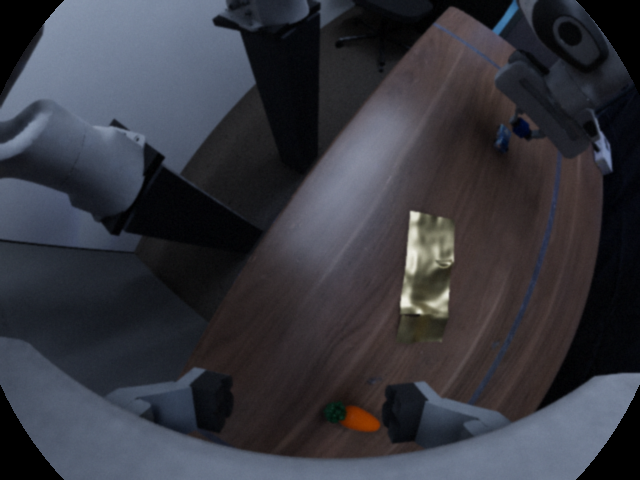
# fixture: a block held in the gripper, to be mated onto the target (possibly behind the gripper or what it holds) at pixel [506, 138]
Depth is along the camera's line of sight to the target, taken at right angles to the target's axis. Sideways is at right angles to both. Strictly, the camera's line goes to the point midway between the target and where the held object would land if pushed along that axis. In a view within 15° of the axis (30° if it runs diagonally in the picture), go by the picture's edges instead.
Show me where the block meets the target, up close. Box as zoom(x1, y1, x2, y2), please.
zoom(470, 80, 570, 180)
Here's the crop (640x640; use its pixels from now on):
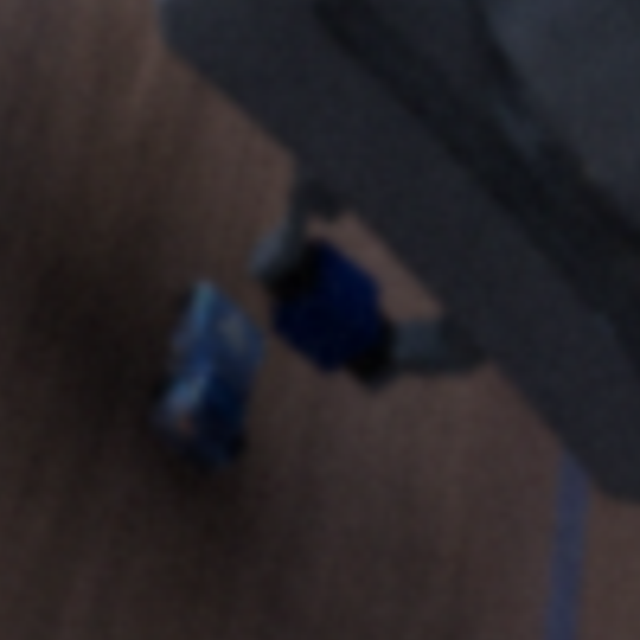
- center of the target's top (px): (231, 375)
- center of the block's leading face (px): (300, 324)
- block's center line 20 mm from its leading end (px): (341, 295)
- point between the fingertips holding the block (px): (309, 324)
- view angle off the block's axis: 56°
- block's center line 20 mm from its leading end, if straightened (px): (341, 295)
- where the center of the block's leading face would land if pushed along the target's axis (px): (238, 368)
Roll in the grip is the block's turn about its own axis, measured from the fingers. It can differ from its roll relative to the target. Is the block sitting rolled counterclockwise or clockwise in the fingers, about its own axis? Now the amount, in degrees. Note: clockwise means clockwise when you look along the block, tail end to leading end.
Unclear from this view: probably between 2° counterclockwise and 38° counterclockwise. I'd look again from closer, or from another side.
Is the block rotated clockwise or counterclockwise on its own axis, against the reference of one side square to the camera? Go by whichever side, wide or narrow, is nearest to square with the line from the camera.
counterclockwise
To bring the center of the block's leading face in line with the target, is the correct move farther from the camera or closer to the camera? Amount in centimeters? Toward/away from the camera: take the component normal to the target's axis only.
Can't tell exactly from this view: somewhere between 0.90 cm closer and 0.70 cm farther. I'd look again from closer, or from another side.
